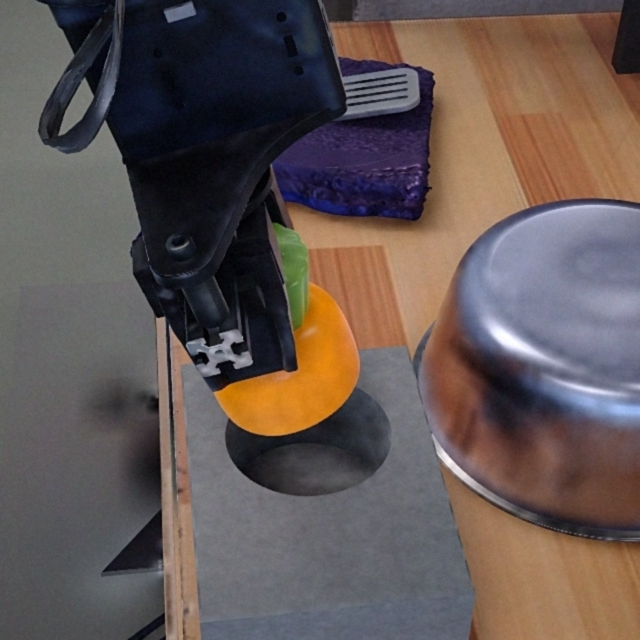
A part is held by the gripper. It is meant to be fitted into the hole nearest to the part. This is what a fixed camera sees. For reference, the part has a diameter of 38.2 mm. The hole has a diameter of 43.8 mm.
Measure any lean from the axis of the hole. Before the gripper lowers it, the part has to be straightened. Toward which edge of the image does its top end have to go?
Right

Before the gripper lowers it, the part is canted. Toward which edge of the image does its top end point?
Left

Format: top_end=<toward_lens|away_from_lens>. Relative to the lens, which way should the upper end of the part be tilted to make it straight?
top_end=away_from_lens

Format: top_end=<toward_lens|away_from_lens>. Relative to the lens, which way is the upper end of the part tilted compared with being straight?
top_end=toward_lens

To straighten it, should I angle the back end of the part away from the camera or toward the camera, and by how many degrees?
Away from the camera, 5 degrees

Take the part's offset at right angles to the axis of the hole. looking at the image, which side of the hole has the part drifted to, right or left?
left

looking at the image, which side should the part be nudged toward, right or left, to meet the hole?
right

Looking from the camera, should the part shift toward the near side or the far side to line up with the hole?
Near side

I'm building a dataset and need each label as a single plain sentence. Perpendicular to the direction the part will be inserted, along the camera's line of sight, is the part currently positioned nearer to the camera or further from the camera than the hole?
It is positioned further from the camera.
